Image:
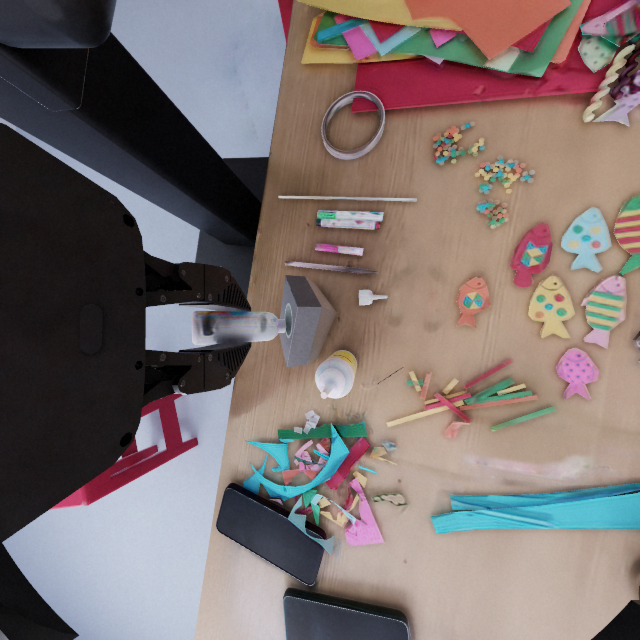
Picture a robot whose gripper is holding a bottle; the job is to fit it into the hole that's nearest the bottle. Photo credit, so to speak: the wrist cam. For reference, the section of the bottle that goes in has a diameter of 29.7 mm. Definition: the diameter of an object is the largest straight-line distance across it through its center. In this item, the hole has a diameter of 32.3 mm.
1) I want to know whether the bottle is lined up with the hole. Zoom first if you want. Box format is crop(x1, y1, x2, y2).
crop(160, 250, 320, 410)
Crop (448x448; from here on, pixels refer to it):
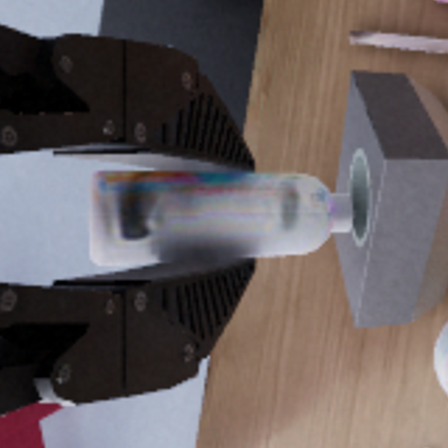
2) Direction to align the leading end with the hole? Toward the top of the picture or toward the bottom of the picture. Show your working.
Leading end at (345, 212), hole at (359, 197)
Gap along the axis ≈ 3.5 mm
Pushed straight in, it lands at (354, 212)
Its miss has a component of 14.5 px toward the bottom of the picture
Scale that way ≈ 2.53 px/mm
Offset = 14.5 / 2.53 = 5.7 mm
So: up
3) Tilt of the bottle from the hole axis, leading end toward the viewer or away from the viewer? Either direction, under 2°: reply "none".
away
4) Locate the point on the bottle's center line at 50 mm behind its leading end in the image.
(212, 215)
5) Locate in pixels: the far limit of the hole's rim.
(350, 198)
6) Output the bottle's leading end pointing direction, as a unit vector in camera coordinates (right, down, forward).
[0.85, 0.00, 0.53]
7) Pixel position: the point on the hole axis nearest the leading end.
(350, 198)
